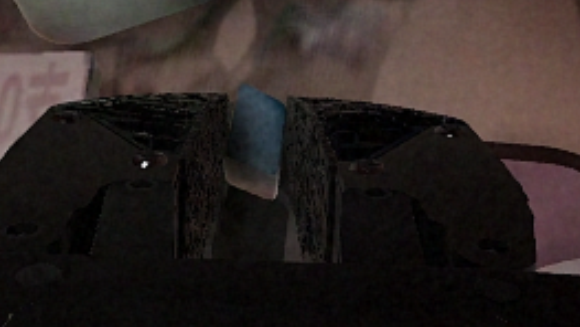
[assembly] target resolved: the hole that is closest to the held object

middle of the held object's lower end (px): [256, 155]
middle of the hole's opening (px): [253, 224]
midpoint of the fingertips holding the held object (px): [256, 118]
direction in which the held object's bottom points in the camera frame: [-0.03, 0.59, 0.81]
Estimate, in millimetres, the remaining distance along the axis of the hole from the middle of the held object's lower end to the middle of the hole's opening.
Unclear from nearly end-on: about 0 to 17 mm. A side view would settle it.
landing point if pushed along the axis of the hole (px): [256, 164]
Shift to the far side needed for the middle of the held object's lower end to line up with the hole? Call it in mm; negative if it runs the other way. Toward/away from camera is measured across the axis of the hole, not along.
-14.1
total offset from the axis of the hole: 14.1 mm
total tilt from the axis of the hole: 4 degrees
